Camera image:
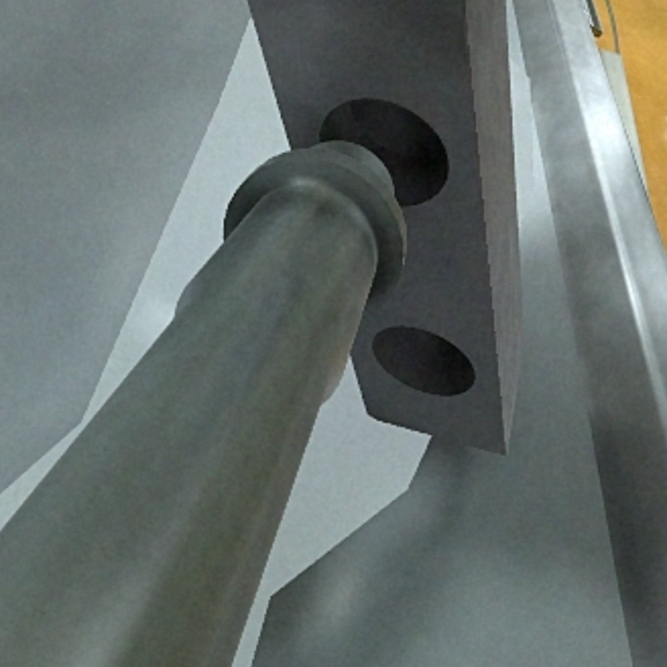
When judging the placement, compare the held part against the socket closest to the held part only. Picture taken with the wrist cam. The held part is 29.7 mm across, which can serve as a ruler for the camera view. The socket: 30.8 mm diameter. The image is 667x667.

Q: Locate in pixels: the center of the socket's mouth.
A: (381, 155)
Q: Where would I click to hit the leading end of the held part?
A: (341, 190)
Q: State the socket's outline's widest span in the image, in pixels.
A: 137 px
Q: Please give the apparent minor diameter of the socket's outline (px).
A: 98 px
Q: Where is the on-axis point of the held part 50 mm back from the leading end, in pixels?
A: (250, 355)
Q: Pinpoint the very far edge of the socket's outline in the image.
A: (359, 195)
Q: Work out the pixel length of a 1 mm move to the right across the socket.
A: 4.4
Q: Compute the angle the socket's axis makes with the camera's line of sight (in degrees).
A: 43.9°
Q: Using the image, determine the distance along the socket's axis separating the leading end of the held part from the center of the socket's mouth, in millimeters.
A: 20.3 mm
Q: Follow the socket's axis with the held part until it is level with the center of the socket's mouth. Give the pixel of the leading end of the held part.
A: (375, 130)
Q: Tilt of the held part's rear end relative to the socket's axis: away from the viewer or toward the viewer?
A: Toward
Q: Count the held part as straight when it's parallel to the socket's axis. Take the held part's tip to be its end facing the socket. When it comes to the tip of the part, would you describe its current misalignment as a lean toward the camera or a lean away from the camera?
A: Away
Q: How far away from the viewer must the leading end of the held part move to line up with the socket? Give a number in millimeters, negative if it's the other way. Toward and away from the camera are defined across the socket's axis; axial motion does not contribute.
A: 5.9
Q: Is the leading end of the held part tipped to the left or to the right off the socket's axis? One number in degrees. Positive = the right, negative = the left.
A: -0.6
